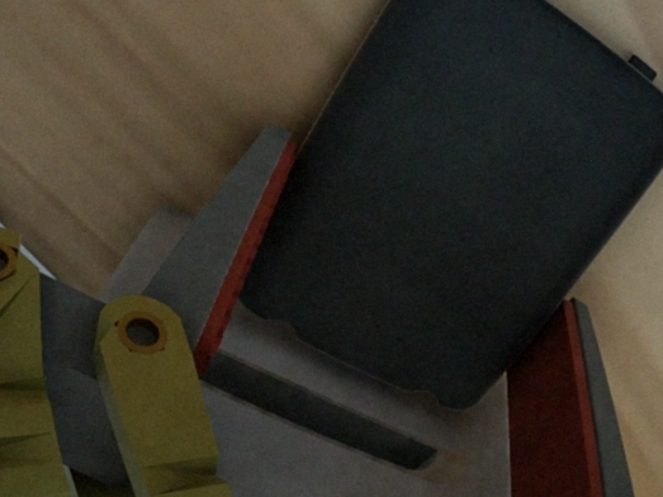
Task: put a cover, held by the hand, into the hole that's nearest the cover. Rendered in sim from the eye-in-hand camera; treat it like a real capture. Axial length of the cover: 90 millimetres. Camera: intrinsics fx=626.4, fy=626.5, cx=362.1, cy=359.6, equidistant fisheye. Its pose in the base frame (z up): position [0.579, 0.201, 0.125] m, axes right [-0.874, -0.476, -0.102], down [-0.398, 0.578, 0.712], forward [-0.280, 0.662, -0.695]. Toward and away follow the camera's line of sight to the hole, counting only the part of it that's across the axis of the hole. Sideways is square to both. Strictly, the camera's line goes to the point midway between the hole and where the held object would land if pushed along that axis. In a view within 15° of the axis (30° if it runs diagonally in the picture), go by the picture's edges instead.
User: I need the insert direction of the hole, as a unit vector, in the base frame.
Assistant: [0.00, 1.00, 0.00]
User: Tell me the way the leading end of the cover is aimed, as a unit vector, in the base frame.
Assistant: [0.02, 0.97, 0.25]
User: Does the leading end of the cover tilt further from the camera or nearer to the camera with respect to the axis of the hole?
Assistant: nearer
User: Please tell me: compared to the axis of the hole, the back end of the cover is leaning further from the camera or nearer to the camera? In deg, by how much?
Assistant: 14° further
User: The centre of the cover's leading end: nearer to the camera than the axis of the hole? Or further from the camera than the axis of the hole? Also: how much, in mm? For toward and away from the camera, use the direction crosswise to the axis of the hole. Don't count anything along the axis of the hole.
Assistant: 18.1 mm further
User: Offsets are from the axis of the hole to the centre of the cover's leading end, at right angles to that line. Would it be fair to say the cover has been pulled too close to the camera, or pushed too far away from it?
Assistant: pushed
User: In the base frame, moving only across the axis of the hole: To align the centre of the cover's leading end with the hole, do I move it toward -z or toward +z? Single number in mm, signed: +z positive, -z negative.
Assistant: 15.9
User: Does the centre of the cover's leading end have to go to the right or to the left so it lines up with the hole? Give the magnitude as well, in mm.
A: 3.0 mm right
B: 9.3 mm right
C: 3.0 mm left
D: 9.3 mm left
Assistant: C
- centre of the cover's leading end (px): (351, 364)
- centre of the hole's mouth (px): (300, 407)
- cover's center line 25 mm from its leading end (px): (410, 277)
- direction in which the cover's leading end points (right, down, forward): [-0.50, 0.73, 0.46]
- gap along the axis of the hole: 2.0 mm
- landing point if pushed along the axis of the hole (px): (347, 369)
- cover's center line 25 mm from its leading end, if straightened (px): (409, 292)
